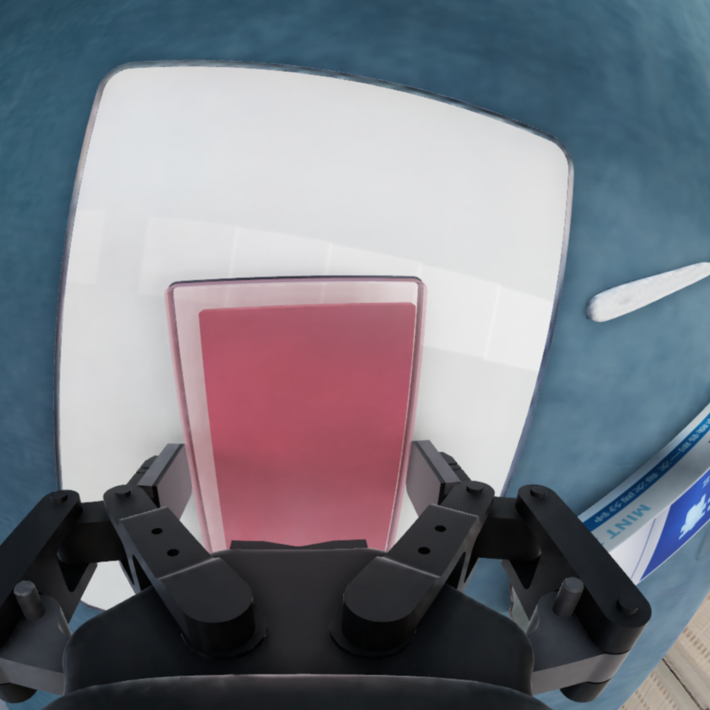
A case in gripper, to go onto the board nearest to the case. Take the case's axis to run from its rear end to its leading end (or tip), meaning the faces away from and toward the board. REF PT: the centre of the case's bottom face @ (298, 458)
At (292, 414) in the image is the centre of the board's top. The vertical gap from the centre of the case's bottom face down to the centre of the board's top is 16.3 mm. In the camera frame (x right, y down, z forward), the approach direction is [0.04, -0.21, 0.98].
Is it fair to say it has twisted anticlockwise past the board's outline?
Yes
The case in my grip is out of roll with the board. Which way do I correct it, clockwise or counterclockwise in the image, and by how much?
Clockwise, by 10.8°.
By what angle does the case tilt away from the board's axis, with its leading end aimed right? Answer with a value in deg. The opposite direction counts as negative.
-0.8
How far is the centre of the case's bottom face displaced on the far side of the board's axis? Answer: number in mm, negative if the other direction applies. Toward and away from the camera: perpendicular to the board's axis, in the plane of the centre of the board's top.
+12
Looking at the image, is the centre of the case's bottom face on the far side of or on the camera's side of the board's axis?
Far side
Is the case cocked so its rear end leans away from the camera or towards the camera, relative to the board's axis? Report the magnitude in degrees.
Away, 9.0 degrees
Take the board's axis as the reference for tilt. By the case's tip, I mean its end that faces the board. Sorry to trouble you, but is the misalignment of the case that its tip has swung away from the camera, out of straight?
No
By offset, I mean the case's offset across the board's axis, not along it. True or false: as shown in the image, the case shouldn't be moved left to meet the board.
False
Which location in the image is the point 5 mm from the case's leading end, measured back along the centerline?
(299, 465)
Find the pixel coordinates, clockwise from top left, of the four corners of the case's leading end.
(167, 281), (423, 276), (387, 570), (211, 573)
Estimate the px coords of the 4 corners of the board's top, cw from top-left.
(104, 59), (575, 145), (426, 659), (70, 602)
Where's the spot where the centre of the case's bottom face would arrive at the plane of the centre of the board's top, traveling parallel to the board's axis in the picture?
(298, 442)
